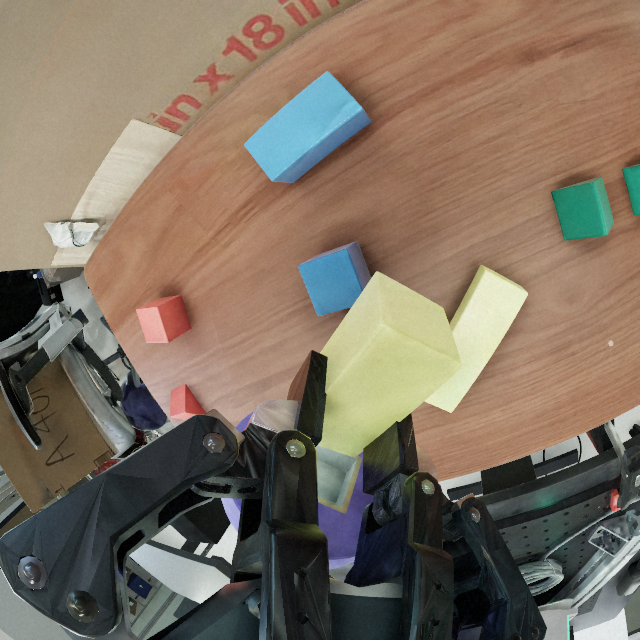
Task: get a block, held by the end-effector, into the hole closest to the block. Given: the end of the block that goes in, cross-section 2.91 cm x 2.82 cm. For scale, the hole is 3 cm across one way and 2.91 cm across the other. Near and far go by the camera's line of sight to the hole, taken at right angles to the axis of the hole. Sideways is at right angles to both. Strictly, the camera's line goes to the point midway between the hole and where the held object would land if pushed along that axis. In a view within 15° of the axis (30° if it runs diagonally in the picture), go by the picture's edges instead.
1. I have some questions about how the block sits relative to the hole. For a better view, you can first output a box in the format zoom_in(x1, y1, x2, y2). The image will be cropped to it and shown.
zoom_in(160, 270, 500, 610)
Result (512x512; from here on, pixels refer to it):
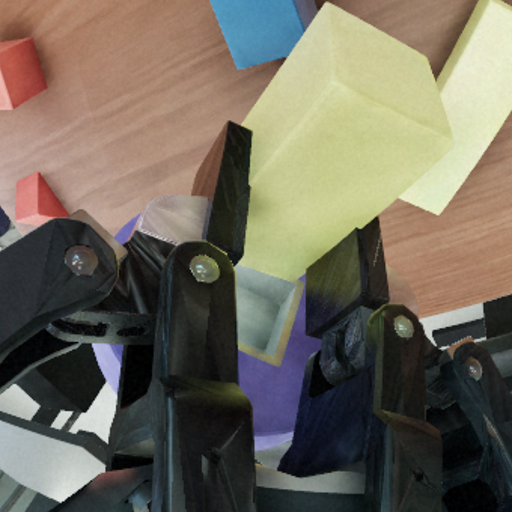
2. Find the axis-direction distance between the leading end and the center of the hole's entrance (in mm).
27.6 mm
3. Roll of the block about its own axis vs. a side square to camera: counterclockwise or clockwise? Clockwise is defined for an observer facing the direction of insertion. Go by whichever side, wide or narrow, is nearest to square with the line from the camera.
Counterclockwise
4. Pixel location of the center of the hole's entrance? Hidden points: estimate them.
(243, 299)
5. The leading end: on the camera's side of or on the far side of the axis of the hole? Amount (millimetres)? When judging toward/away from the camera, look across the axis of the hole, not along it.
Far side, 2.6 mm
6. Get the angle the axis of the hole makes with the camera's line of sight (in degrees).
38.2°
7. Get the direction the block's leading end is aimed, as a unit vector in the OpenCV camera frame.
[-0.44, 0.69, 0.58]
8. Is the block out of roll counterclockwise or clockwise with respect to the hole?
Counterclockwise
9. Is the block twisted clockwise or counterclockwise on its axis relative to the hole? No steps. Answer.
Counterclockwise
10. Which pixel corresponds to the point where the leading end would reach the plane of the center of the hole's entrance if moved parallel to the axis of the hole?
(220, 278)
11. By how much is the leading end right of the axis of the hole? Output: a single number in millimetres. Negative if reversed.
-9.4
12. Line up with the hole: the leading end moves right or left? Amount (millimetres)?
Right, 9.4 mm
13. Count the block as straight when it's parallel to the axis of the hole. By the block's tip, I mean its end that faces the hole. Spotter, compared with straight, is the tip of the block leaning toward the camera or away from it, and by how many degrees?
Away from the camera, 6.2°
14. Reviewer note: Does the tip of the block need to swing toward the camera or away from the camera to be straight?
The tip needs to swing 6.2° toward the camera.
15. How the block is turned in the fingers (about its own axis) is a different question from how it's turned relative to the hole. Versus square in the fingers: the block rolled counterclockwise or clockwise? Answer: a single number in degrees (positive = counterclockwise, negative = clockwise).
1.3
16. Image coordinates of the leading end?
(251, 222)
